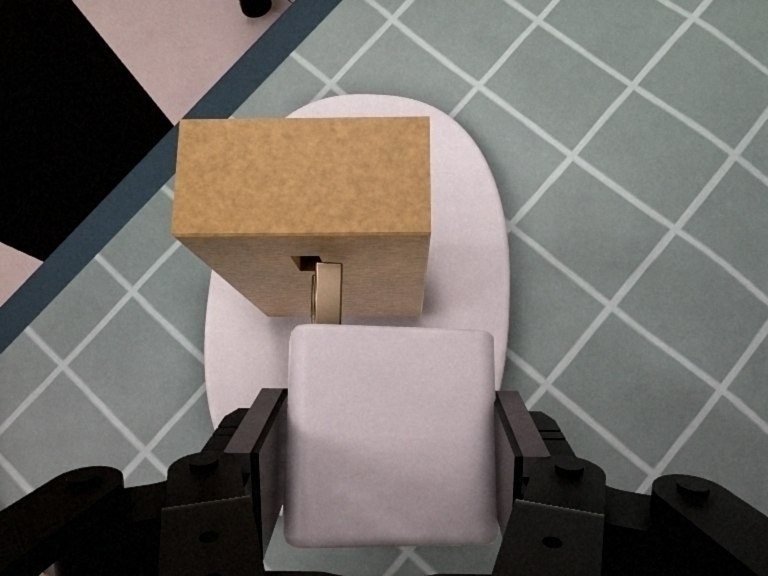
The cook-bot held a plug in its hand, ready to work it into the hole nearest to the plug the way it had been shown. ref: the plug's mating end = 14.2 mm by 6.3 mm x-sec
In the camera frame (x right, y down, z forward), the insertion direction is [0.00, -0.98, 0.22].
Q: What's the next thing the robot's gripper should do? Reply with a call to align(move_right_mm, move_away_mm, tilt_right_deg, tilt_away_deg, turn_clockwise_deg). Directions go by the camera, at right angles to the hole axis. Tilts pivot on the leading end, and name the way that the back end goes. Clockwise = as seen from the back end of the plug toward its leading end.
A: align(-4.3, 8.7, 0, 0, -12)
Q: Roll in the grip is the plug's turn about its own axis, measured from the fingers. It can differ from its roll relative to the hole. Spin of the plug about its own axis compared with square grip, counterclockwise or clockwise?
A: Clockwise
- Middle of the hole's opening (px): (309, 263)
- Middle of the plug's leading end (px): (326, 269)
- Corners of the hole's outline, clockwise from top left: (290, 256), (319, 255), (326, 271), (300, 271)
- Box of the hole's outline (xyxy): [290, 255, 326, 271]
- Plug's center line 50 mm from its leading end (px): (320, 487)
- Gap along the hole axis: 3 mm
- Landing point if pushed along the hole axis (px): (327, 255)
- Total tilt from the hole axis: 0.3°
